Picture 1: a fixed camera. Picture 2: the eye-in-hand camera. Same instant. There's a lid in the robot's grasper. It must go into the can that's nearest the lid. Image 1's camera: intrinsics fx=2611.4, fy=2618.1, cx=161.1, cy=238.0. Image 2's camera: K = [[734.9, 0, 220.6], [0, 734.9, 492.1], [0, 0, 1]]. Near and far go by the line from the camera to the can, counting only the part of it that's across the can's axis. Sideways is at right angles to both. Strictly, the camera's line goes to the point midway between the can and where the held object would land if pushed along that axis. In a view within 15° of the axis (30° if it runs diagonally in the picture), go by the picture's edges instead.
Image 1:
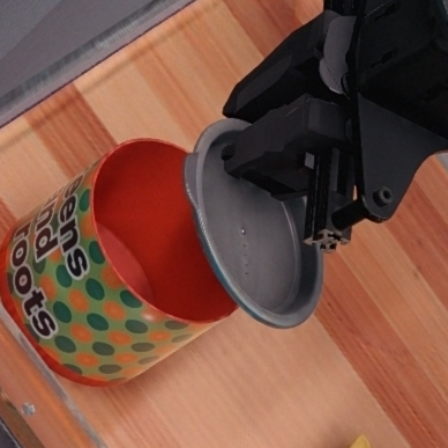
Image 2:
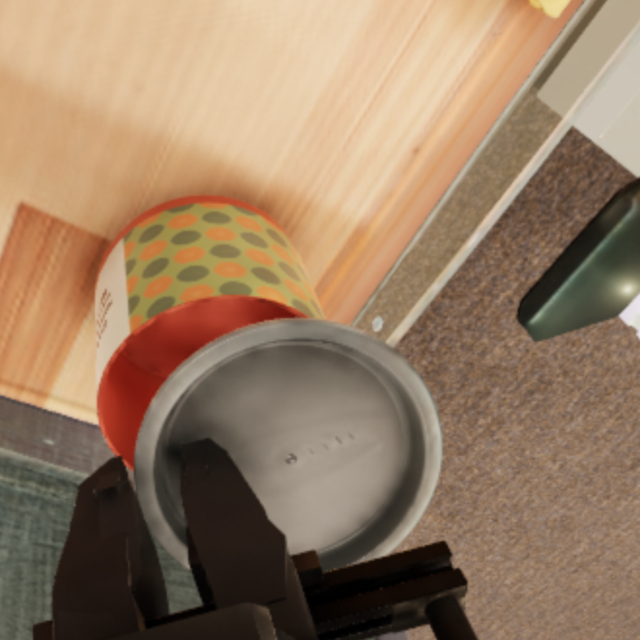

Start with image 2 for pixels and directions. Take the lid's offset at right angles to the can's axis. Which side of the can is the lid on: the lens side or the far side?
the lens side
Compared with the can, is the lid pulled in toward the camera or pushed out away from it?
Pulled in
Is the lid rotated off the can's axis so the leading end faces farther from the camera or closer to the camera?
farther
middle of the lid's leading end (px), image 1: (243, 228)
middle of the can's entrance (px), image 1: (174, 229)
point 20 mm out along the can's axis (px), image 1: (212, 202)
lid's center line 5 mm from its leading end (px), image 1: (256, 223)
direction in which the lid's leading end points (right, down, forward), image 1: [-0.78, 0.30, 0.54]
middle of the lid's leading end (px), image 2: (285, 458)
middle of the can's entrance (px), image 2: (223, 406)
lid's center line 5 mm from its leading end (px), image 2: (288, 468)
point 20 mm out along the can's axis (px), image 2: (233, 460)
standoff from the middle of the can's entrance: 28.8 mm
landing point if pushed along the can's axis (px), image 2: (263, 379)
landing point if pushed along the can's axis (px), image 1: (186, 267)
